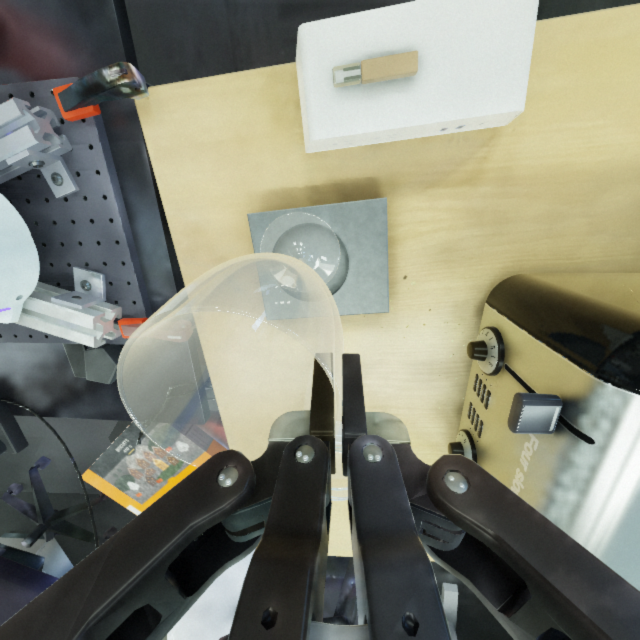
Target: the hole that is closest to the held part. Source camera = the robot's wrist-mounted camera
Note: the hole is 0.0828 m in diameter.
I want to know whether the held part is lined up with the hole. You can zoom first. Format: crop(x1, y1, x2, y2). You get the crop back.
crop(70, 70, 380, 380)
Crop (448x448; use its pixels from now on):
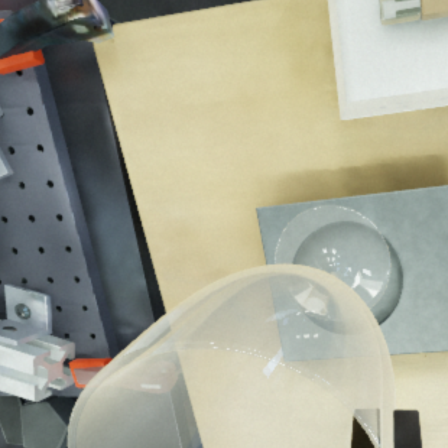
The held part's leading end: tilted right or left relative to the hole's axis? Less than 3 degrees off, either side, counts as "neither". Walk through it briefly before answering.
Leading end at (332, 266)
50 mm back along its center line: (322, 288)
If it were straight, that would be at (318, 279)
The difference has a component of 3.5 px right
At about 1.7 px/mm, that's 3.5 / 1.7 = 2.1 mm
Its back end leans asin(2.1 / 50) = 2° that way, so its leading end points left
So: neither
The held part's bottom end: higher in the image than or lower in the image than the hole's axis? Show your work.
Leading end at (332, 266), hole at (346, 280)
Gap along the axis ≈ 13.8 mm
Pushed straight in, it lands at (335, 263)
Its miss has a component of 17.3 px up in the image
Scale that way ≈ 1.39 px/mm
Offset = 17.3 / 1.39 = 12.4 mm
So: higher
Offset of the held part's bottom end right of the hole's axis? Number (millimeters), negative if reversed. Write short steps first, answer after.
Leading end at (332, 266), hole at (346, 280)
Gap along the axis ≈ 13.8 mm
Pushed straight in, it lands at (335, 263)
Its miss has a component of 10.2 px left
Scale that way ≈ 1.36 px/mm
Offset = 10.2 / 1.36 = 7.5 mm
So: -7.5
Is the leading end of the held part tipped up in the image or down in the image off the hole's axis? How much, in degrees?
up, 6 degrees
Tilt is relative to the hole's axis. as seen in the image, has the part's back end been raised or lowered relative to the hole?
it's been lowered.
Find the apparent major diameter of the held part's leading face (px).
118 px
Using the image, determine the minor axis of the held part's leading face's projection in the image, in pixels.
112 px
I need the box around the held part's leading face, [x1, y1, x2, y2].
[275, 205, 390, 319]
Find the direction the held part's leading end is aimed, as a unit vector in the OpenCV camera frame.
[0.06, -0.47, 0.88]
